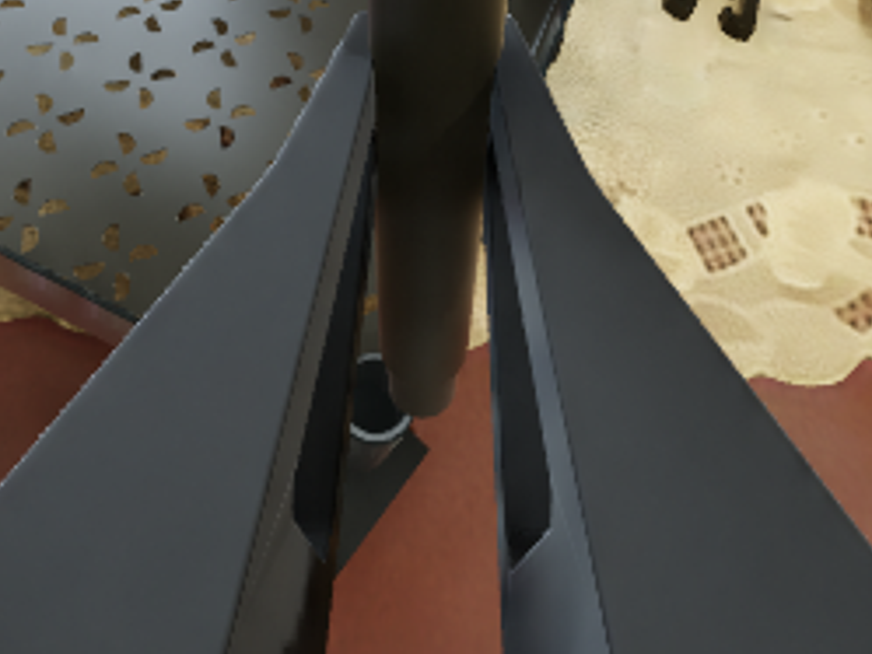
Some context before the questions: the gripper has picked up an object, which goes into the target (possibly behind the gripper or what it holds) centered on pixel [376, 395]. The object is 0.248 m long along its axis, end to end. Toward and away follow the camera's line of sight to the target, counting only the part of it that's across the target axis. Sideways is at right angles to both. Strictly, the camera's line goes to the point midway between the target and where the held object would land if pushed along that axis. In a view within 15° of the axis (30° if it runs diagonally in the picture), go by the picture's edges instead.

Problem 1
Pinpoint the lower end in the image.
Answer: (422, 383)

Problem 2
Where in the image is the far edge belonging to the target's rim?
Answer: (392, 364)

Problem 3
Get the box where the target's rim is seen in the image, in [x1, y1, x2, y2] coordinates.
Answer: [343, 360, 408, 432]

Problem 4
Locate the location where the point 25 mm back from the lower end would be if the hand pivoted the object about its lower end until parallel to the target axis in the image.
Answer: (445, 344)

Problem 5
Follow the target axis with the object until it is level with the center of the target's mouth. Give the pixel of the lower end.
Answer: (412, 402)

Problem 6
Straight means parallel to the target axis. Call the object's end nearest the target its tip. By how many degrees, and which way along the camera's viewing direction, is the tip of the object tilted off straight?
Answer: 5° toward the camera

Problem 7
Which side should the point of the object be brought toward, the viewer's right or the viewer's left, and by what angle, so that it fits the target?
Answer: The viewer's left, 12°

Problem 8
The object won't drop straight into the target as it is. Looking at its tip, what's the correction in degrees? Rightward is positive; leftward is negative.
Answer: -12°
